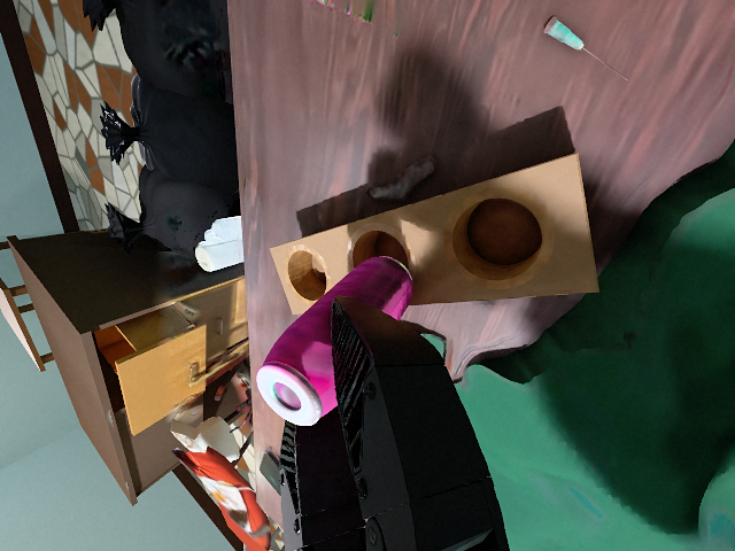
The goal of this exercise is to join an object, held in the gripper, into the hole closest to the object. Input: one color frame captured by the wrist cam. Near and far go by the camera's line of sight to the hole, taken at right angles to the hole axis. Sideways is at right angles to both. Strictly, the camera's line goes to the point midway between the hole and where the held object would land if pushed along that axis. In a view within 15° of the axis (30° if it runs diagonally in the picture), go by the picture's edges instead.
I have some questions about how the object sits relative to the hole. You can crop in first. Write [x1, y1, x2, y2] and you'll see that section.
[230, 190, 510, 470]
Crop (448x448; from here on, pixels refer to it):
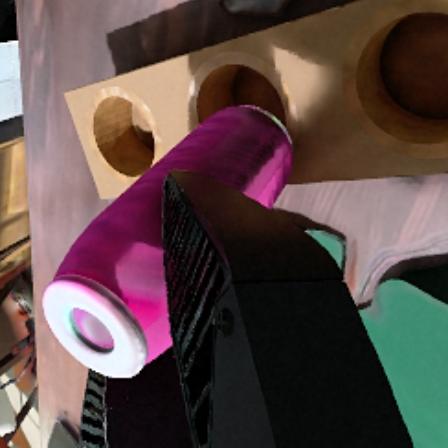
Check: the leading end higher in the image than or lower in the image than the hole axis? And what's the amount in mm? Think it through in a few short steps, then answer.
Leading end at (251, 145), hole at (238, 115)
Gap along the axis ≈ 3.5 mm
Pushed straight in, it lands at (255, 143)
Its miss has a component of 32.2 px toward the bottom of the picture
Scale that way ≈ 2.35 px/mm
Offset = 32.2 / 2.35 = 13.7 mm
=> 13.7 mm lower
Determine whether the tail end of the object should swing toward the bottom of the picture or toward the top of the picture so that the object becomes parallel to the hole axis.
up
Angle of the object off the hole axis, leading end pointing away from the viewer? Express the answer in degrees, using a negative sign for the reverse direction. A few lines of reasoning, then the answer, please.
Leading end at (251, 145)
50 mm back along its center line: (195, 210)
If it were straight, that would be at (178, 193)
The difference has a component of 4.6 px toward the viewer
At about 2.09 px/mm, that's 4.6 / 2.09 = 2.2 mm
Its tail end leans asin(2.2 / 50) = 3° that way, so its leading end points away from the viewer
=> 3
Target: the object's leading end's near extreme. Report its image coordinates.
(285, 126)
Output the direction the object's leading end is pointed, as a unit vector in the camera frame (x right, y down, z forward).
[0.43, -0.42, 0.80]
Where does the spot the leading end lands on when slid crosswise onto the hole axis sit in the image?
(234, 117)
